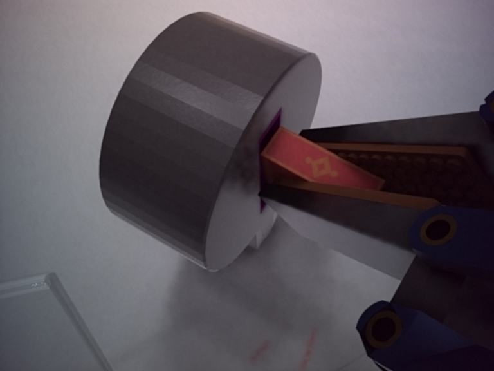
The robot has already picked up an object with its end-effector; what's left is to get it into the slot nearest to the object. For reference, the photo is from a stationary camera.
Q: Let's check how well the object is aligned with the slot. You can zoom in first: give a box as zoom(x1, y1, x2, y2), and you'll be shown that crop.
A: zoom(180, 70, 360, 250)
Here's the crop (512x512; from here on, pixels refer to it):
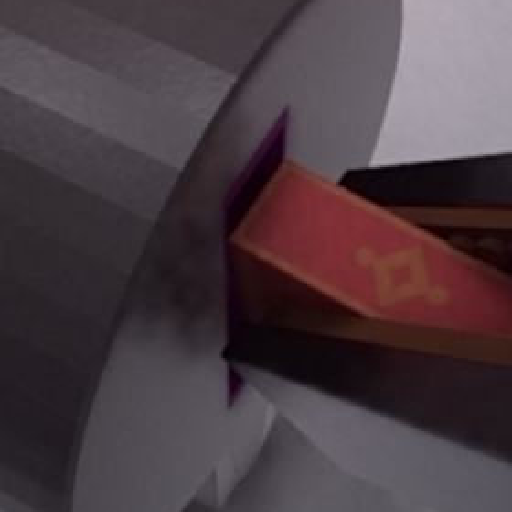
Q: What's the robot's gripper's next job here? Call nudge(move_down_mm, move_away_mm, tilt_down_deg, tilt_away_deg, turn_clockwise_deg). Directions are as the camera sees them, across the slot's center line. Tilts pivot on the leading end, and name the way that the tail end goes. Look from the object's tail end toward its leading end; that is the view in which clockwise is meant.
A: nudge(0.0, 4.5, -3, 3, 8)
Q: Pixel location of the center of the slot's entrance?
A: (254, 278)
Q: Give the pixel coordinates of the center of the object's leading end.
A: (271, 287)
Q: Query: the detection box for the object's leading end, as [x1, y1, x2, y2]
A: [226, 156, 304, 388]
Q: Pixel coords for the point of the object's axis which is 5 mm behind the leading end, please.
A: (309, 309)
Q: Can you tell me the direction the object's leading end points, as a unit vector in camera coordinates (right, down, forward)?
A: [-0.82, -0.48, 0.31]
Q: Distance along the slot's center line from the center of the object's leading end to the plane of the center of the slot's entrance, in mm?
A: 3.3 mm
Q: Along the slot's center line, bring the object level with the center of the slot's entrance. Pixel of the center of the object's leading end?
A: (245, 275)
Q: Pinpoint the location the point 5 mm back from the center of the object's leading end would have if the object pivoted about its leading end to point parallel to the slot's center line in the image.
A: (310, 307)
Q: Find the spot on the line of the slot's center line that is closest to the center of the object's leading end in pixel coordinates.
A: (279, 291)
